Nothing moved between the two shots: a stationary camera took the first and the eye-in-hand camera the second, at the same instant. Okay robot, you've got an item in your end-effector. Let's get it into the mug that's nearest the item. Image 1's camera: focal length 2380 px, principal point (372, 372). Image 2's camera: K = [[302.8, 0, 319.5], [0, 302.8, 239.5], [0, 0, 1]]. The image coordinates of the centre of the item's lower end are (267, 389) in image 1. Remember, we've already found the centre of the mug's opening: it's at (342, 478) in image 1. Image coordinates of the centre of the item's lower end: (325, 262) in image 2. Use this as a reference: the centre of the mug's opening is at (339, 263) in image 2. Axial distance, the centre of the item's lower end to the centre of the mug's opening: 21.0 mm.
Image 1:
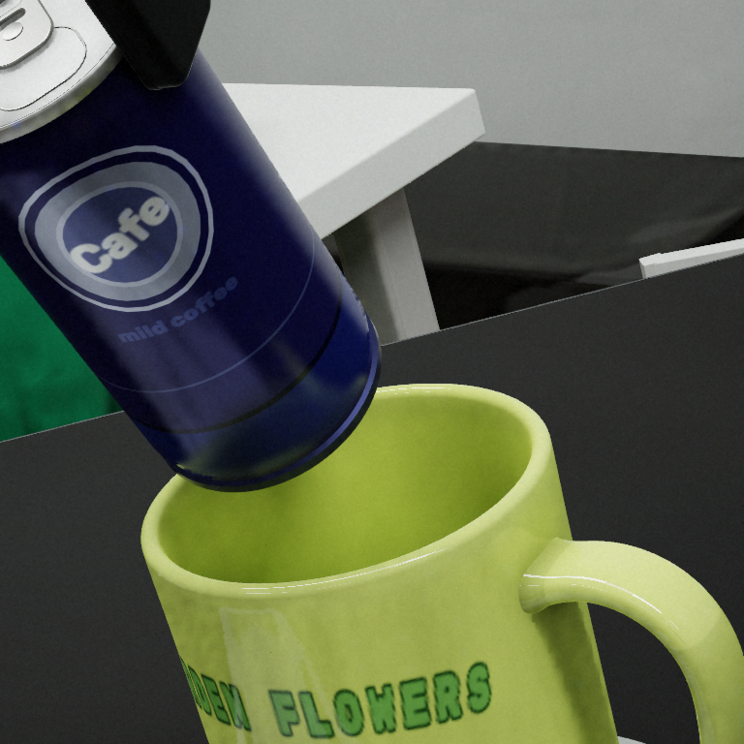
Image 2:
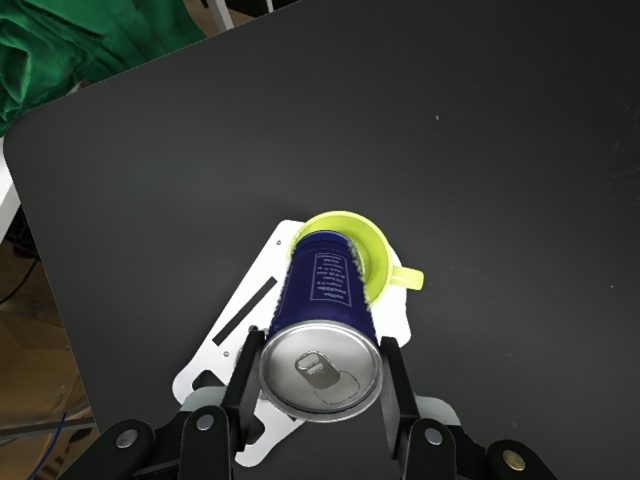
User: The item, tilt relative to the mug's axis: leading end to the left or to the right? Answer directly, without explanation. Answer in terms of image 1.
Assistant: right

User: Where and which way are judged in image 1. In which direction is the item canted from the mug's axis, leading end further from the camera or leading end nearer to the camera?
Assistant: further

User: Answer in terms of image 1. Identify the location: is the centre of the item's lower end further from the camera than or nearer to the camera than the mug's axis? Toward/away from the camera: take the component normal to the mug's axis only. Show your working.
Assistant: Leading end at (267, 389), mug at (342, 478)
Gap along the axis ≈ 21.0 mm
Pushed straight in, it lands at (294, 480)
Its miss has a component of 11.6 px further from the camera
Scale that way ≈ 2.1 px/mm
Offset = 11.6 / 2.1 = 5.5 mm
Final answer: further
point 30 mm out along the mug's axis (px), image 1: (305, 346)
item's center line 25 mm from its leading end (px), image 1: (214, 314)
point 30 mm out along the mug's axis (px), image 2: (341, 262)
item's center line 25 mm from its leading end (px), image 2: (324, 278)
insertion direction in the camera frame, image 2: [0.02, 0.11, 0.99]
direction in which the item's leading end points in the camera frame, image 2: [0.03, -0.36, 0.93]
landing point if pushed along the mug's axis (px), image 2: (325, 263)

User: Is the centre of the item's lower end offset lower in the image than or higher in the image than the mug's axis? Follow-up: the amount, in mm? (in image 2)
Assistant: 0.5 mm higher

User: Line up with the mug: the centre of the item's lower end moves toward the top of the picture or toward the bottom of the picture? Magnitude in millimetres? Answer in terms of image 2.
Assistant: 0.5 mm down
